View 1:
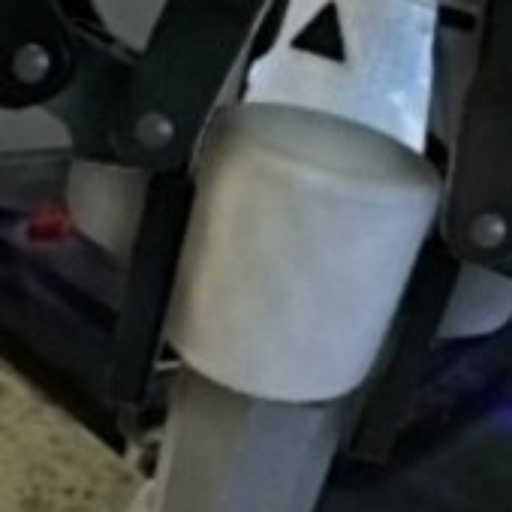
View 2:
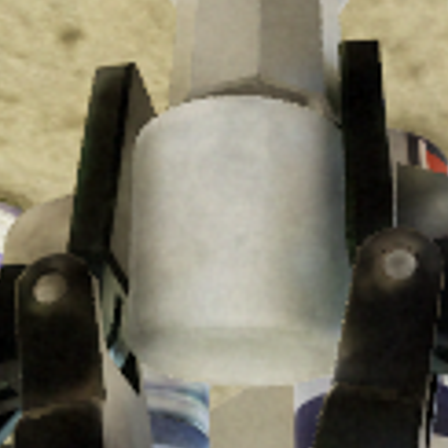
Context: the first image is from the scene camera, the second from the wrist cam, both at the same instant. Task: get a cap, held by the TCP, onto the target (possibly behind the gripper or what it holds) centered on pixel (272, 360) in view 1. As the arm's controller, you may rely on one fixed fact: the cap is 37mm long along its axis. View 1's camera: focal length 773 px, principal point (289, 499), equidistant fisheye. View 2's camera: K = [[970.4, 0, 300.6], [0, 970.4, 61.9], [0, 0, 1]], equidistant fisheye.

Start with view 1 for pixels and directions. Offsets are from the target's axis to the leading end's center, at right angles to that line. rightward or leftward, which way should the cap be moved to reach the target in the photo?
rightward
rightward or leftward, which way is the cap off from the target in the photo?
leftward
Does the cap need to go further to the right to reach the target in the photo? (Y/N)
Y
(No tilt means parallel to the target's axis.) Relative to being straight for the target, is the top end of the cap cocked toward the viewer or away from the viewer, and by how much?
Toward the viewer, 8°
